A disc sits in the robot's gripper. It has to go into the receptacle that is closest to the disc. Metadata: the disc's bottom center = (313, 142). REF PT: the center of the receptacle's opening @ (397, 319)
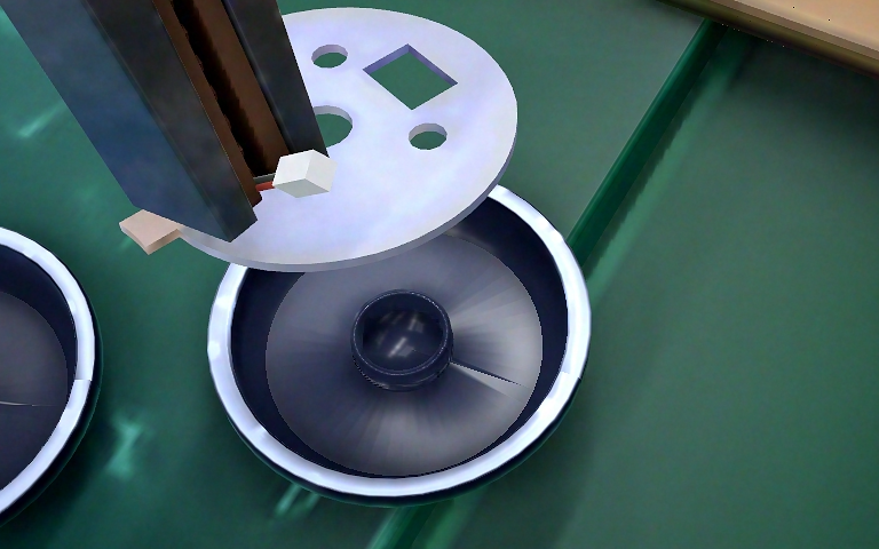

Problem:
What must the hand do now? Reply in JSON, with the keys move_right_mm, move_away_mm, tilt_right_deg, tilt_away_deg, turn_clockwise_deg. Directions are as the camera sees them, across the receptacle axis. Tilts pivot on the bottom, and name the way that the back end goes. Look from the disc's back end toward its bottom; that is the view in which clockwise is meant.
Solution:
{"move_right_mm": 6.3, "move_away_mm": -1.6, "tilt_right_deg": -3, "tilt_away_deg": -9, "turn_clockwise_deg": 0}
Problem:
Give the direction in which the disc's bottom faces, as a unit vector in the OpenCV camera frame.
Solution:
[0.07, 0.65, 0.75]
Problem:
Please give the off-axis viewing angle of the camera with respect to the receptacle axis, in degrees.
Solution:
31°
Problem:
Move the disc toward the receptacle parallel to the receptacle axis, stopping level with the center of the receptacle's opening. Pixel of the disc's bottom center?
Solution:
(360, 319)
